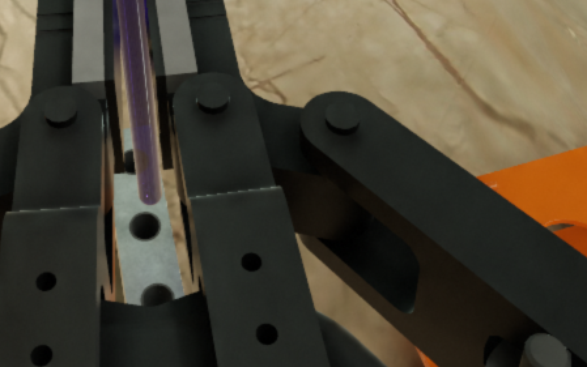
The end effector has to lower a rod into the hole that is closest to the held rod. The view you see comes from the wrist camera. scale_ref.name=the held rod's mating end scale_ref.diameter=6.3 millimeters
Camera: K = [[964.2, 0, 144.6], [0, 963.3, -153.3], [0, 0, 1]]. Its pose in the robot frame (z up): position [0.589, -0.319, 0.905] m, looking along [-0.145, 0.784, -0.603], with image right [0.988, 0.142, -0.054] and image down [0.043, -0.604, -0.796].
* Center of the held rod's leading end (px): (150, 197)
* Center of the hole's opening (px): (145, 226)
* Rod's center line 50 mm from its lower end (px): (141, 107)
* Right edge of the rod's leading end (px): (161, 196)
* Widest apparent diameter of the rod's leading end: 21 px
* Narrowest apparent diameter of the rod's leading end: 20 px
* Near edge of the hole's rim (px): (146, 239)
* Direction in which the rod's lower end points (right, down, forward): [0.05, 0.68, 0.73]
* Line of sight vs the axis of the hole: 31 degrees
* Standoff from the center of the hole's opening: 13 mm
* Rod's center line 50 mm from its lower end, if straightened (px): (139, 74)
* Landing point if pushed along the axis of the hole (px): (153, 224)
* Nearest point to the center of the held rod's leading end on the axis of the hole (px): (142, 198)
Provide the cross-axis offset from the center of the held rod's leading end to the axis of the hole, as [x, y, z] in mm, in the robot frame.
[-2.1, -0.7, 0.0]
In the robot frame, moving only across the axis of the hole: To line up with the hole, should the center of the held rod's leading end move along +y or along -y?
-y
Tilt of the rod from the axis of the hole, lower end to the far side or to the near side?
Far side
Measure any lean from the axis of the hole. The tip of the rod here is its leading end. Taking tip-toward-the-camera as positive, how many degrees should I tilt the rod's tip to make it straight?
10 degrees
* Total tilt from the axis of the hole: 10 degrees
